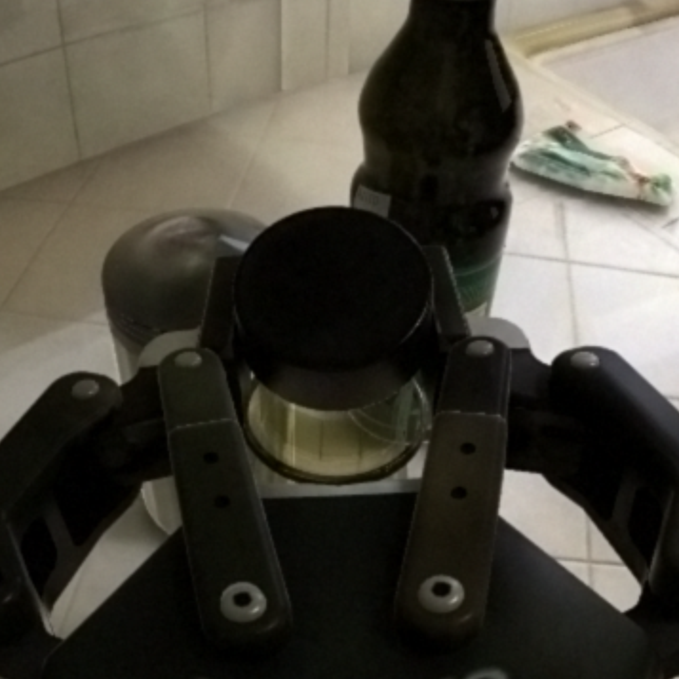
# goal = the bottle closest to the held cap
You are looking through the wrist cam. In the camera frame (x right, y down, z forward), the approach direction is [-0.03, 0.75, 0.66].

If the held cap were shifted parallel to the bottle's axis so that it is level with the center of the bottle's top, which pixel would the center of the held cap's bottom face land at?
(333, 365)

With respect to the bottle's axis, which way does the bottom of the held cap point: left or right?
right

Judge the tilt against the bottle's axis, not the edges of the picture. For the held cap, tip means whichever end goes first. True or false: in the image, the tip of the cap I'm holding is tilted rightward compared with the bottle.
True

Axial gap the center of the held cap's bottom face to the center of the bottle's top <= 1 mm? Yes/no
no

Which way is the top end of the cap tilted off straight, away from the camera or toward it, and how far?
Toward the camera, 15 degrees

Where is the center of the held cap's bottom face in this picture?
(335, 325)

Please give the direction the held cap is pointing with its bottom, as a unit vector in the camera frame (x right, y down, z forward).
[0.03, 0.55, 0.84]

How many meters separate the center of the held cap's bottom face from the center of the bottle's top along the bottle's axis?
0.0120 m

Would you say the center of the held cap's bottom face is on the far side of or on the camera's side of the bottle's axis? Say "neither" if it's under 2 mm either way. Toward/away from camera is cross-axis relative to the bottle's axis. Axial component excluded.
neither

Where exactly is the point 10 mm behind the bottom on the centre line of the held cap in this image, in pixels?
(333, 298)

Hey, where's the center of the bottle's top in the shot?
(336, 365)
